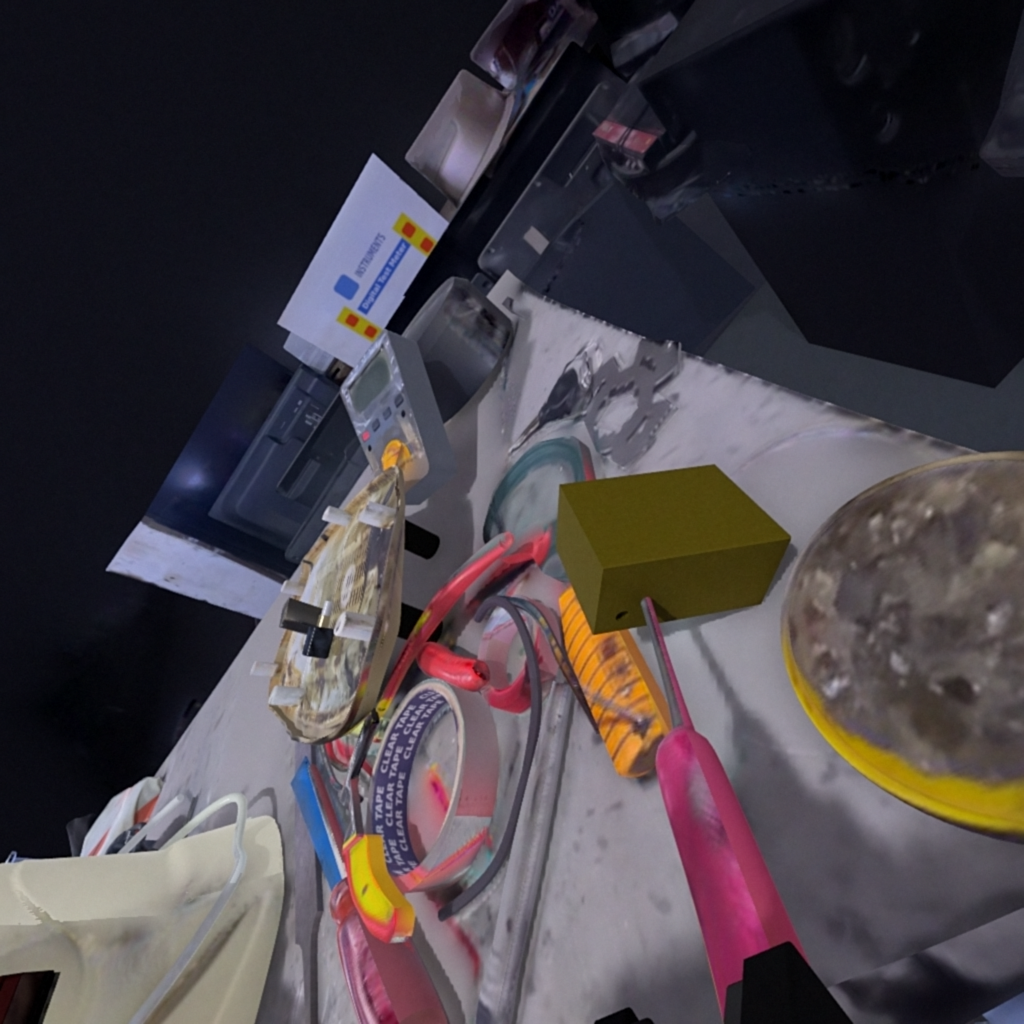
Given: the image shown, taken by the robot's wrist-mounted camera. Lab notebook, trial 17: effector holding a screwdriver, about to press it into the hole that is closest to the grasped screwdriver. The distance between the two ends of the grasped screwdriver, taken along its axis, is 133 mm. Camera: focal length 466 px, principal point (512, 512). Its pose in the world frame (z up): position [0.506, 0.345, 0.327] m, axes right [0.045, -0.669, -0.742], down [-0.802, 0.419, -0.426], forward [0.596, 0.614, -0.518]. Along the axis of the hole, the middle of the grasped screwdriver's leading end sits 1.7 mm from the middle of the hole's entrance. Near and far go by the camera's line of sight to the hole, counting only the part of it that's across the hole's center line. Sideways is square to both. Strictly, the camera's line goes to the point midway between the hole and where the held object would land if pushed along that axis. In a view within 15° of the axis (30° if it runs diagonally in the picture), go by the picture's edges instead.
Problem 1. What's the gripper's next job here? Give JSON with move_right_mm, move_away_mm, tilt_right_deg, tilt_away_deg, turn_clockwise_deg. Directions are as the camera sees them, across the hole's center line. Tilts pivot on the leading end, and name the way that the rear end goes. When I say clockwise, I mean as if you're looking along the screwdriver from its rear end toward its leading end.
{"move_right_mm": -9.6, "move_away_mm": 3.8, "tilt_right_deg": 7, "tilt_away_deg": 19, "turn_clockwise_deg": 0}

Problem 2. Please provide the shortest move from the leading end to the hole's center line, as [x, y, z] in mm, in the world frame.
[-3.8, 9.6, 0.1]

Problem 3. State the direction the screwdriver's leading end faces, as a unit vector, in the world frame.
[0.87, 0.35, -0.35]

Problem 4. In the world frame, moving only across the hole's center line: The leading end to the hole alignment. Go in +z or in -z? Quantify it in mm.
+z, 0.1 mm

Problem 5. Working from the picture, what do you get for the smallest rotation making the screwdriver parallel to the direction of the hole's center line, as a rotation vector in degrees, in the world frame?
[7, -19, 0]

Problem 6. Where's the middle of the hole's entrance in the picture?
(622, 616)

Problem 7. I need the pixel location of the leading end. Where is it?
(645, 601)

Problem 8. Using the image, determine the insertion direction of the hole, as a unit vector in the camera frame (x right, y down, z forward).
[-0.20, -0.59, 0.78]

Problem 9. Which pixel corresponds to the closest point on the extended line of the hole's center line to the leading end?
(624, 619)

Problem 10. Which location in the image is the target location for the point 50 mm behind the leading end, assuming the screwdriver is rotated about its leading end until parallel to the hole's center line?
(727, 742)

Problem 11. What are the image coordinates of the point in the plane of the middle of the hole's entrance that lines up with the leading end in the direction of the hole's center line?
(643, 598)
